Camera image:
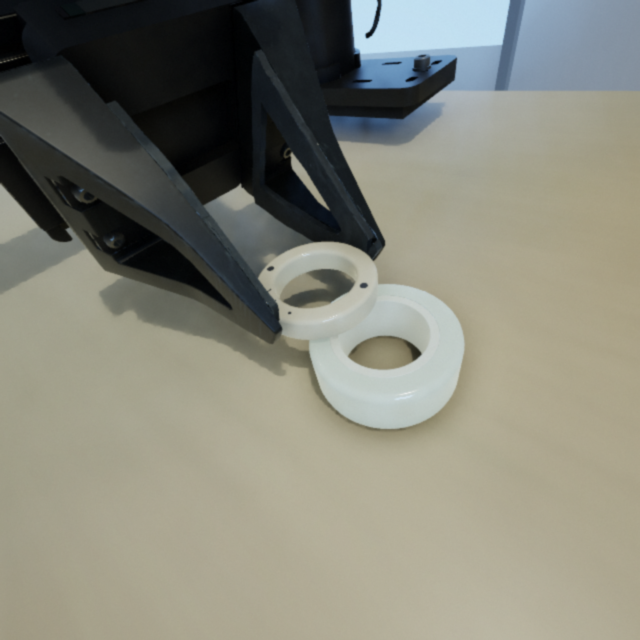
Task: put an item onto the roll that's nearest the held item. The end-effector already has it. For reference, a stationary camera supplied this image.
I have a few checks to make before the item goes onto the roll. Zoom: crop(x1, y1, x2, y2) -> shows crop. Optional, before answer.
crop(170, 110, 560, 500)
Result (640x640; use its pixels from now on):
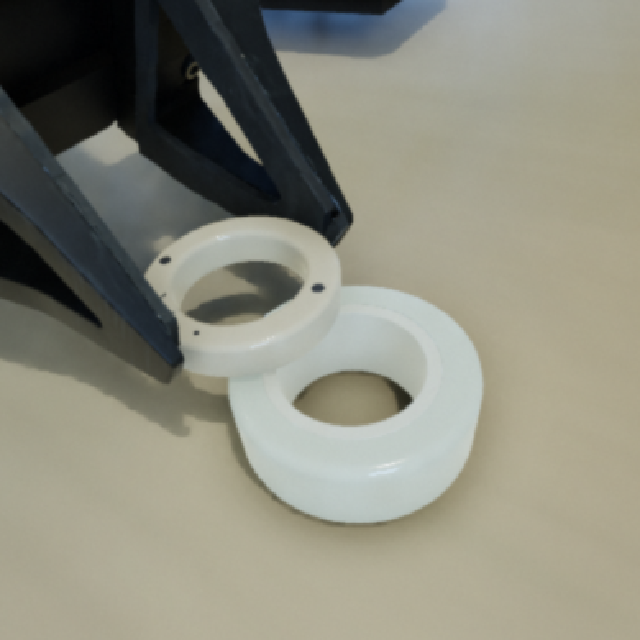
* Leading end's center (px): [243, 304]
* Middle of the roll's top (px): [349, 364]
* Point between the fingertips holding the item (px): [259, 293]
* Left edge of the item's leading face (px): [149, 319]
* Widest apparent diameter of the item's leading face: 195 px
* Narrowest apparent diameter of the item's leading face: 131 px
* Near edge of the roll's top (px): [376, 474]
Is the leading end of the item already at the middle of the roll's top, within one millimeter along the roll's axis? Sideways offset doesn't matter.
Yes
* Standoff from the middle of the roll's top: 0.7 mm
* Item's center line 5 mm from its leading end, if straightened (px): [239, 286]
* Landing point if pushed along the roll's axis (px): [244, 307]
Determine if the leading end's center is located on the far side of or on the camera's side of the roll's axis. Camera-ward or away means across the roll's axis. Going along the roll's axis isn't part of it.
Far side
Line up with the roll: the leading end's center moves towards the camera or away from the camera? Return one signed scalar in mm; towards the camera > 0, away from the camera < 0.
19.0
